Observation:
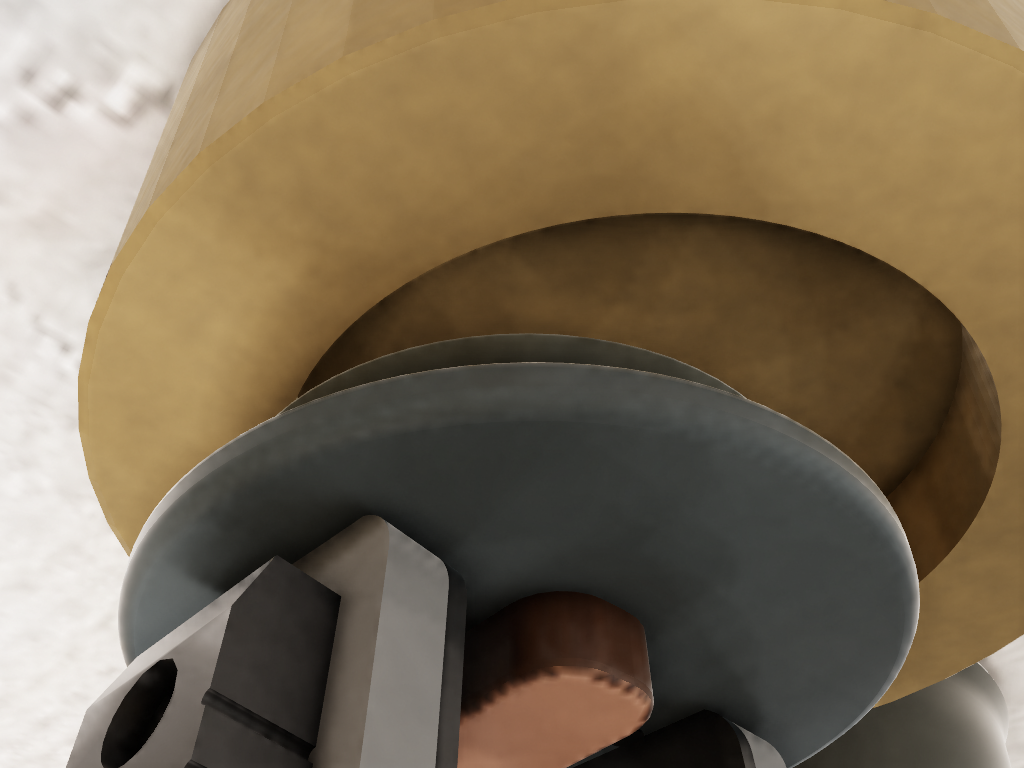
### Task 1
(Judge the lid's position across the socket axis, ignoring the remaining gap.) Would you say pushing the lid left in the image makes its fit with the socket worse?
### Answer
Yes
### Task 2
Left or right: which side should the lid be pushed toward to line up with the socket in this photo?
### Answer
right
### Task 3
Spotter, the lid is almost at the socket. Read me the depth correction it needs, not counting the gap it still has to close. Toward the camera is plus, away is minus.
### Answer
-5.8 mm
